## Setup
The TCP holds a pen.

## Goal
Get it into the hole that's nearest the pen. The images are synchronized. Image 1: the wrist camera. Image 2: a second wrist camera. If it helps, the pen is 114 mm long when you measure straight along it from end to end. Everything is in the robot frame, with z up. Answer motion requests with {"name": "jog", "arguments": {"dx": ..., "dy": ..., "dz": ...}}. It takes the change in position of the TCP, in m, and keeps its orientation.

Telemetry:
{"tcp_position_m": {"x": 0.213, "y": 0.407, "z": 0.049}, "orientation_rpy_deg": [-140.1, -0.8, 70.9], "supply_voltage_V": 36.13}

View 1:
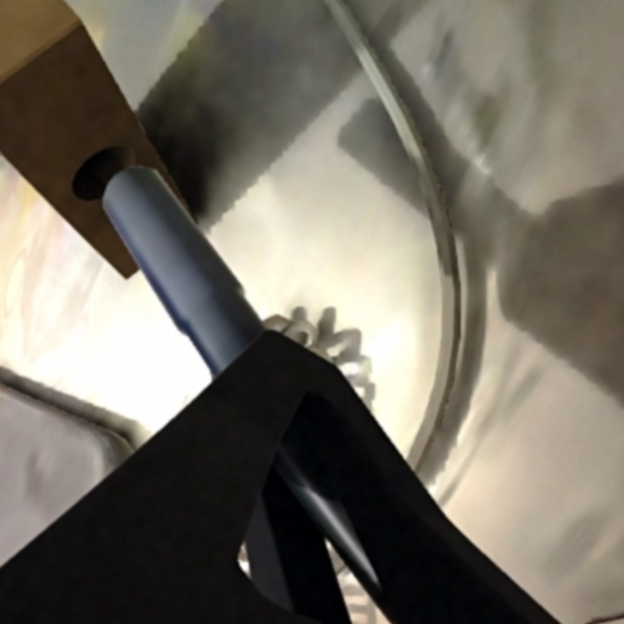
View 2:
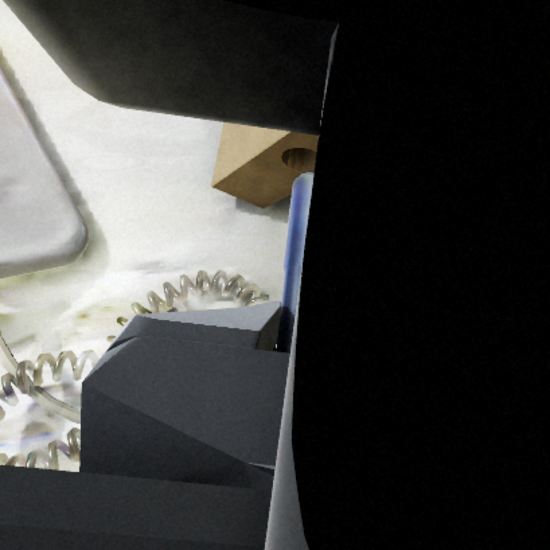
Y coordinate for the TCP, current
0.407
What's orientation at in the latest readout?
[-140.1, -0.8, 70.9]
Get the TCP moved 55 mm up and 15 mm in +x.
{"name": "jog", "arguments": {"dx": 0.015, "dy": 0.000, "dz": 0.055}}
